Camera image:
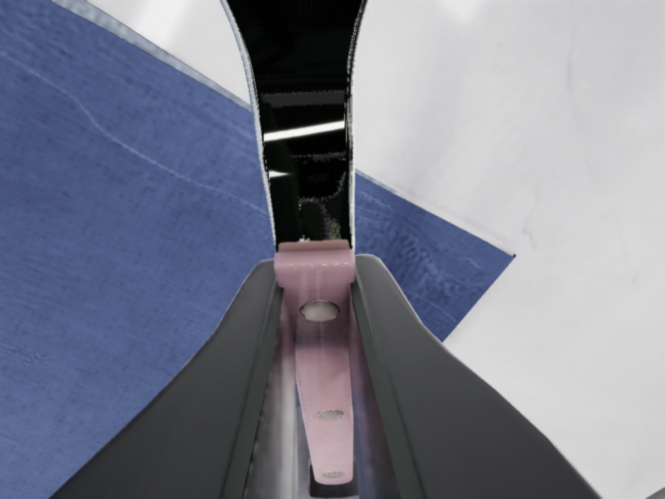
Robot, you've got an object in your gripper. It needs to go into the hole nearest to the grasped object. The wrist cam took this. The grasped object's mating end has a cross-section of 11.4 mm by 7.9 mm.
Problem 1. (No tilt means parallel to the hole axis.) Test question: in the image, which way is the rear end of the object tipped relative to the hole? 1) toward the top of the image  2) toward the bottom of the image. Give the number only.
1
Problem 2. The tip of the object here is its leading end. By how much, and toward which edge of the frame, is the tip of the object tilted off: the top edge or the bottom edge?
7.0° toward the bottom edge
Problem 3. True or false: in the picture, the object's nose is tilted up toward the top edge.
False
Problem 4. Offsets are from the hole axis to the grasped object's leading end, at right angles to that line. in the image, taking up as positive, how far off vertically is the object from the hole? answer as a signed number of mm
+0.7 mm
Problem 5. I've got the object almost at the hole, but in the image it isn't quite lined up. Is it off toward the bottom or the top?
top
